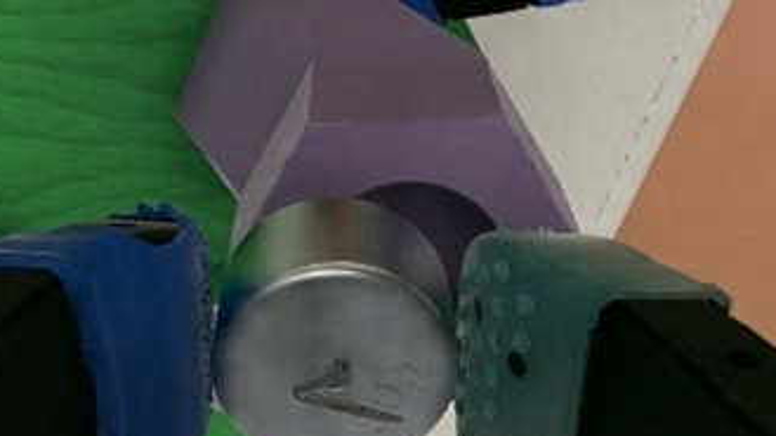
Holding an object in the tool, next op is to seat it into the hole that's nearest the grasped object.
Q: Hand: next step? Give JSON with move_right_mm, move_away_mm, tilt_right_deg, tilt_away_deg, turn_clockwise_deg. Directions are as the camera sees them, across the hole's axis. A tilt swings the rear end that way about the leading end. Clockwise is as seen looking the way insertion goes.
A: {"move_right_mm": 8.7, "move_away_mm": 8.7, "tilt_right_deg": 0, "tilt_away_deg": -1, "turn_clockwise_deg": 0}
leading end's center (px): [335, 296]
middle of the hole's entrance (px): [408, 272]
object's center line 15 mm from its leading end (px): [335, 374]
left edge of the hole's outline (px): [309, 276]
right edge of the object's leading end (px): [448, 291]
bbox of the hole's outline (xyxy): [309, 181, 507, 355]
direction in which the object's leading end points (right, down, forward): [-0.02, -0.49, 0.87]
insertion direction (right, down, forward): [-0.01, -0.46, 0.89]

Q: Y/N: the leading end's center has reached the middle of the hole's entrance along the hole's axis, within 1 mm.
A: no
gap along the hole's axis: 0.021 m
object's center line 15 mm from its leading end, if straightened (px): [333, 371]
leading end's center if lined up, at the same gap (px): [416, 360]
